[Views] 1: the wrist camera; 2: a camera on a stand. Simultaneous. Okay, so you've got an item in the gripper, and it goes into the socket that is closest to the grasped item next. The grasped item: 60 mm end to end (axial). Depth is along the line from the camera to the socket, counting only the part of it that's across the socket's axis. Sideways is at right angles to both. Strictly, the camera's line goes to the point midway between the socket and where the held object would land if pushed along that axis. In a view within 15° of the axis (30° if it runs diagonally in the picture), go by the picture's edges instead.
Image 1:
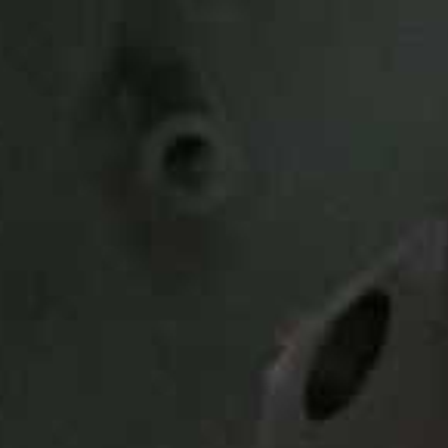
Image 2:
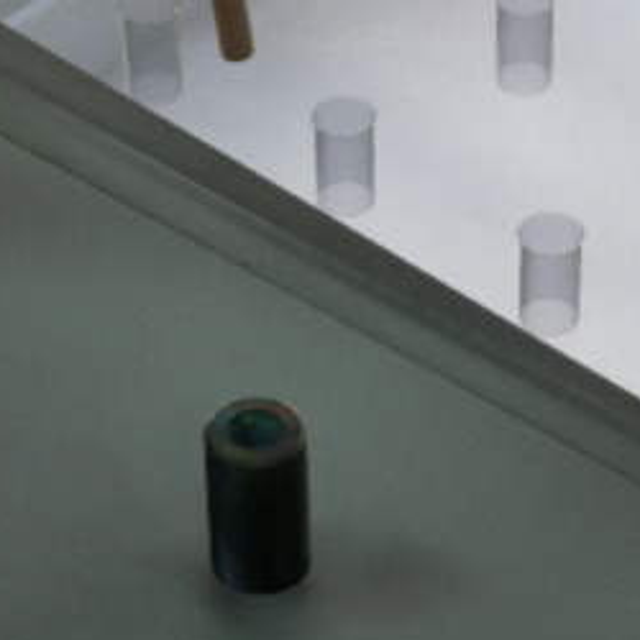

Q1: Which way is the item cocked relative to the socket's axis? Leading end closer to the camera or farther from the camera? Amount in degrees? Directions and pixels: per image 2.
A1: 10 deg closer
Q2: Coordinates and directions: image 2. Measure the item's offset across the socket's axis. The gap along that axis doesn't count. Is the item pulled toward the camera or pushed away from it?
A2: pushed
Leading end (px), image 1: (290,325)
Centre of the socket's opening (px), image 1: (189,162)
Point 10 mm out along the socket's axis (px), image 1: (209,206)
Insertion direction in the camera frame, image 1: [-0.17, -0.34, 0.92]
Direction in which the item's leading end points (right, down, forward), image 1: [-0.29, -0.16, 0.94]
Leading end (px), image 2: (238,55)
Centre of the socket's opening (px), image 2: (255,429)
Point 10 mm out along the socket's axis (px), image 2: (250,330)
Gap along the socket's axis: 3.44 cm
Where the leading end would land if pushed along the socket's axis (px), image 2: (254,414)
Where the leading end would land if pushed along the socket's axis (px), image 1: (209,154)
